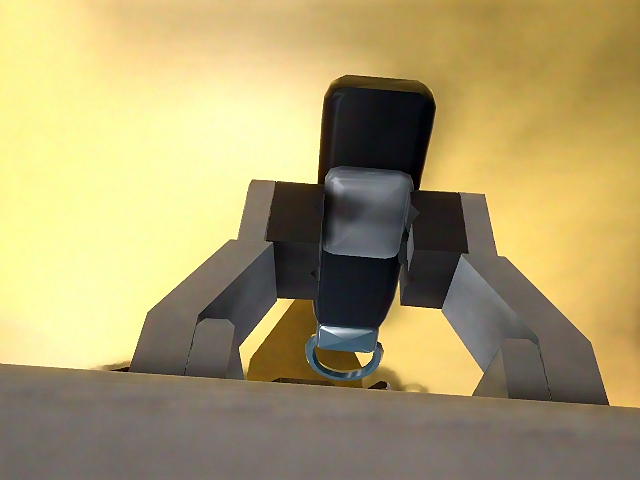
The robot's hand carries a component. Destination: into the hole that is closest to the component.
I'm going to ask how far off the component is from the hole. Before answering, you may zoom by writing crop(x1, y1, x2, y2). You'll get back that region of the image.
crop(150, 140, 490, 480)
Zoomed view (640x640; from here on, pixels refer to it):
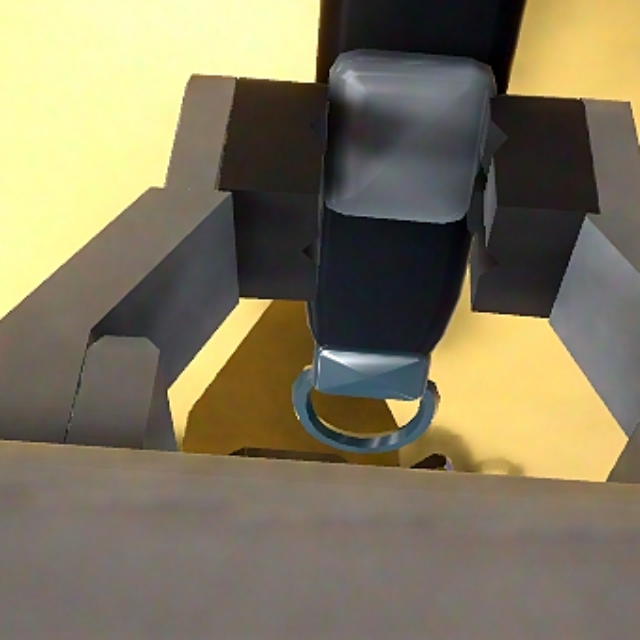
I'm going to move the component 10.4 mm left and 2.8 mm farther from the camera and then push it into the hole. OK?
Yes. It's already straight, so go ahead.
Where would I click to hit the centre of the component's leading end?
[358, 448]
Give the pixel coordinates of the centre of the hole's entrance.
[288, 472]
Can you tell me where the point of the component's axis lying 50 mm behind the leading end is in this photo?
[392, 207]
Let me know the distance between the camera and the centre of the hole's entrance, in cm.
17.0 cm
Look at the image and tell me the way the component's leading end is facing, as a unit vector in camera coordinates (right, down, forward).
[-0.05, 0.74, 0.67]
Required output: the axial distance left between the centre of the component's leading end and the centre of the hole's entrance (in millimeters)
13.0 mm
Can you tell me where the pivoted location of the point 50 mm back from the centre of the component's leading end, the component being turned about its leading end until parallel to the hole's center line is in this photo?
[389, 210]
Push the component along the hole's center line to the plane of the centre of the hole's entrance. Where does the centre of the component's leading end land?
[352, 494]
